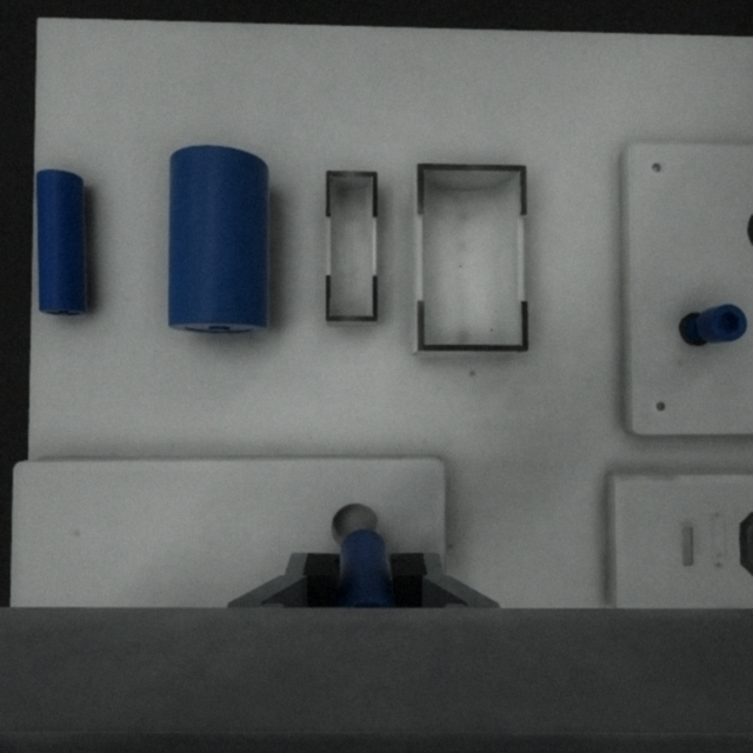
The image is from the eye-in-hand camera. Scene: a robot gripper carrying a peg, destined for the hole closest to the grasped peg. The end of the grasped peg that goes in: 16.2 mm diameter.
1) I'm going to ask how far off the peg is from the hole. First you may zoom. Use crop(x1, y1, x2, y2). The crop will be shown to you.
crop(280, 500, 450, 670)
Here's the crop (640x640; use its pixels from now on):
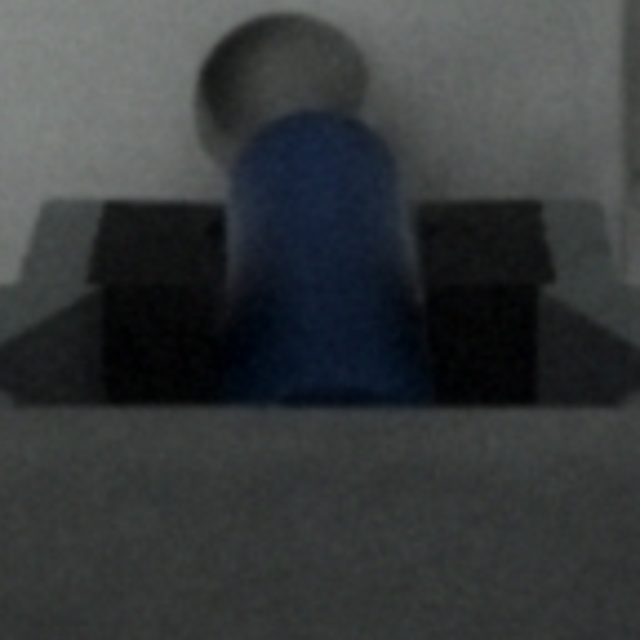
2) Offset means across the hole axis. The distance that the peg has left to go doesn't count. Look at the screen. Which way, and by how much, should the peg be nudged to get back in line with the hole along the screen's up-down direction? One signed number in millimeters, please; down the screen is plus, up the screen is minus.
-7.6 mm
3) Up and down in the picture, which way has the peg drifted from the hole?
Down
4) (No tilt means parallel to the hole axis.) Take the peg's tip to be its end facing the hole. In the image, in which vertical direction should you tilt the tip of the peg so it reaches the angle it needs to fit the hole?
Down
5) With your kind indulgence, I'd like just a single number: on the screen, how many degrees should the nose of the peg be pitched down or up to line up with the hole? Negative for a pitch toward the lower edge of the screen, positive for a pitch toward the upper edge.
-8.8°
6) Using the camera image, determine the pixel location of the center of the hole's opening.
[285, 104]
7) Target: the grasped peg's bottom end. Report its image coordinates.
[315, 192]
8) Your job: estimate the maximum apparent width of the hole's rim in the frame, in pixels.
183 px
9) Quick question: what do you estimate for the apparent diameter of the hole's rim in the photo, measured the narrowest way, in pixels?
178 px
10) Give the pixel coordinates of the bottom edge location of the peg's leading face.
[315, 275]
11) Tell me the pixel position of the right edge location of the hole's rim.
[375, 103]
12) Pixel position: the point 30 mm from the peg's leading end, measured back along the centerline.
[323, 356]
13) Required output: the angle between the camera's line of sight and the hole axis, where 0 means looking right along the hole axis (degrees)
13.2 degrees
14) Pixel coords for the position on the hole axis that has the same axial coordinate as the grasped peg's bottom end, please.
[285, 109]
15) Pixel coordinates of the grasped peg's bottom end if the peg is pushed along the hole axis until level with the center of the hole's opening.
[314, 186]
